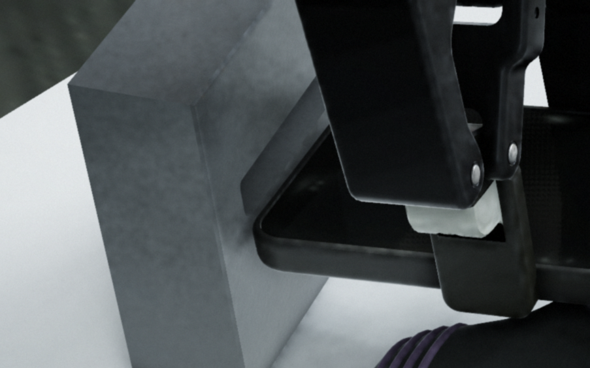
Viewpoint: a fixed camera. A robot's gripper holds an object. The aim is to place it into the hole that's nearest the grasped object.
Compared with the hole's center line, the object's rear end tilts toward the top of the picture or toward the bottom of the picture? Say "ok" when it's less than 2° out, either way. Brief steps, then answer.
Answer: Leading end at (300, 178)
50 mm back along its center line: (487, 194)
If it were straight, that would be at (489, 212)
The difference has a component of 16.9 px toward the top of the picture
At about 4.2 px/mm, that's 16.9 / 4.2 = 4.0 mm
Its rear end leans asin(4.0 / 50) = 5° that way, so its leading end points toward the bottom of the picture
So: Up
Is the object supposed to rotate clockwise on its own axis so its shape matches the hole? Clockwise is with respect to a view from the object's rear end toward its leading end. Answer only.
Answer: No
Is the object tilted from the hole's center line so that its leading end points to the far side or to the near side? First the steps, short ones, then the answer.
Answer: If it were straight, the object would be seen about 66° from end-on
It's seen about 63° from end-on
Its rear end leans 66 - 63 = 3° to the near side, so its leading end points to the far side
So: Far side
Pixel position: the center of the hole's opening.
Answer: (303, 117)
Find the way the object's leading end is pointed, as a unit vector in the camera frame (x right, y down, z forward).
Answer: [-0.88, -0.08, 0.46]
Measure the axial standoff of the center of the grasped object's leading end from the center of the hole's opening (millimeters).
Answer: 1.9 mm
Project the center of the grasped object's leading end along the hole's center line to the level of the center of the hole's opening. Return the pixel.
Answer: (293, 176)
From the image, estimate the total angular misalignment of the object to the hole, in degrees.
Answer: 6°
